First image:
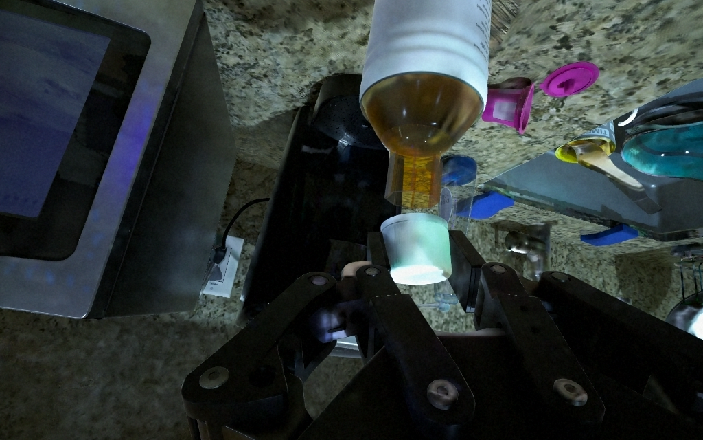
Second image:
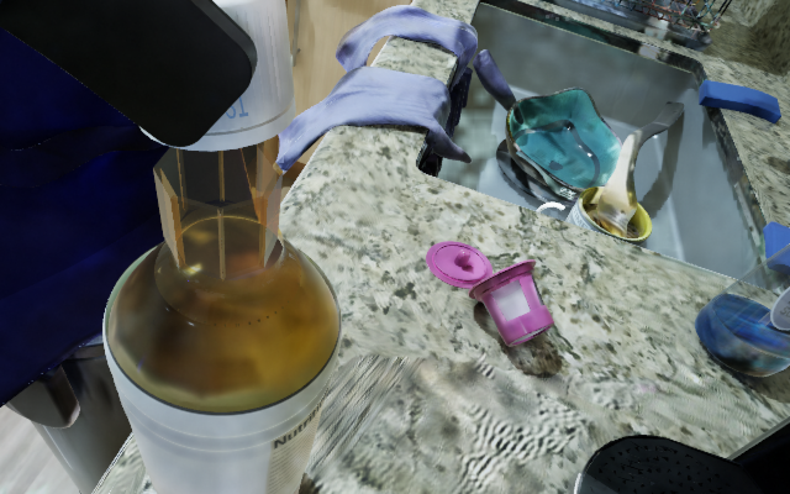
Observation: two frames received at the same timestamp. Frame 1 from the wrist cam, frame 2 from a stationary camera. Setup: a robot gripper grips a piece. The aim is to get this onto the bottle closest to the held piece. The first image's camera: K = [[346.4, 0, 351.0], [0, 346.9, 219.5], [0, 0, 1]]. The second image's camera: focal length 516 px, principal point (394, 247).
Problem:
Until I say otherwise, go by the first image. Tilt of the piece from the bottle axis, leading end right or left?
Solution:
left
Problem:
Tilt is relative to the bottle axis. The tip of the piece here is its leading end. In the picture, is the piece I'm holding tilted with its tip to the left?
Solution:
Yes
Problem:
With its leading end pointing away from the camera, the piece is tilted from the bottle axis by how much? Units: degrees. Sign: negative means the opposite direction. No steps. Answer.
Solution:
9
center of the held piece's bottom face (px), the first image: (413, 226)
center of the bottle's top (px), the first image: (411, 200)
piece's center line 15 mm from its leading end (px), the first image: (414, 256)
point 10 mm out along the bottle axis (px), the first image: (409, 219)
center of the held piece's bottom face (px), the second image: (219, 111)
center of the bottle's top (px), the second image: (220, 169)
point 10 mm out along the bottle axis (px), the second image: (218, 131)
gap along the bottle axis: 13.4 mm
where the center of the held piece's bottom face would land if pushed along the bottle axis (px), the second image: (220, 162)
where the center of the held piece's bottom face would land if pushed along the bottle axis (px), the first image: (416, 200)
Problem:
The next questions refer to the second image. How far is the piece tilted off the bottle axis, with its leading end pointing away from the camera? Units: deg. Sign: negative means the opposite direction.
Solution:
-8
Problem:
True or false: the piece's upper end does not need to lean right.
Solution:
false
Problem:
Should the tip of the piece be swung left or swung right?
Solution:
It should be swung left.
